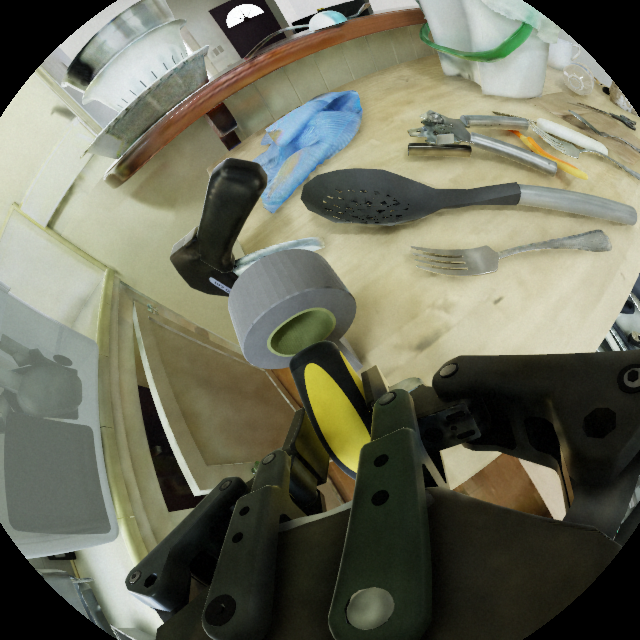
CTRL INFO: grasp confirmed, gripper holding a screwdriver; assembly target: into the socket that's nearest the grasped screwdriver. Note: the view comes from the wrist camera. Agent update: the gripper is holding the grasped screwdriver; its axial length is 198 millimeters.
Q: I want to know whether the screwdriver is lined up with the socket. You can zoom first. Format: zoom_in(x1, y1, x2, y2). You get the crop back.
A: zoom_in(200, 280, 440, 520)
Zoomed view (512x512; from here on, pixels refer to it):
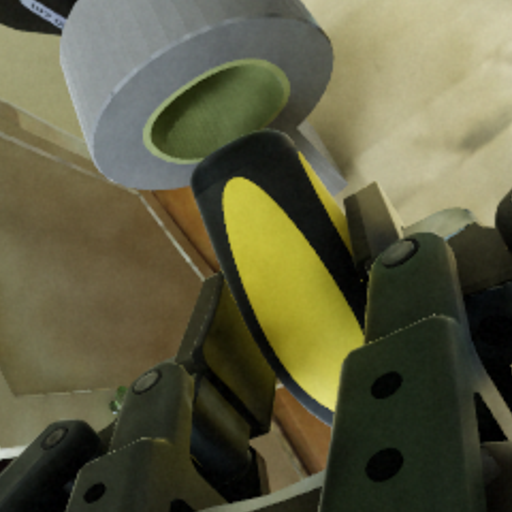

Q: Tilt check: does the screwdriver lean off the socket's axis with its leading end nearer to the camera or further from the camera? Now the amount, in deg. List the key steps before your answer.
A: If it were straight, the screwdriver would be seen about 63° from end-on
It's seen about 78° from end-on
Its rear end leans 78 - 63 = 15° further from the camera, so its leading end points nearer to the camera
Answer: nearer, 15 degrees

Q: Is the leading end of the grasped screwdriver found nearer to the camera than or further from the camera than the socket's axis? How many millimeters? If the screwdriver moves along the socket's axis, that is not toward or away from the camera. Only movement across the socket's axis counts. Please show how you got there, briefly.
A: Leading end at x=231, y=145, socket at x=219, y=116
Gap along the axis ≈ 3.1 mm
Pushed straight in, it lands at x=225, y=133
Its miss has a component of 18.5 px further from the camera
Scale that way ≈ 2.39 px/mm
Offset = 18.5 / 2.39 = 7.7 mm
Answer: further, 7.7 mm
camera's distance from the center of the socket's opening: 11.2 cm
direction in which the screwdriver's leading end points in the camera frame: [-0.46, -0.84, 0.28]
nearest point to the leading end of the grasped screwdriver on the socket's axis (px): x=225, y=128
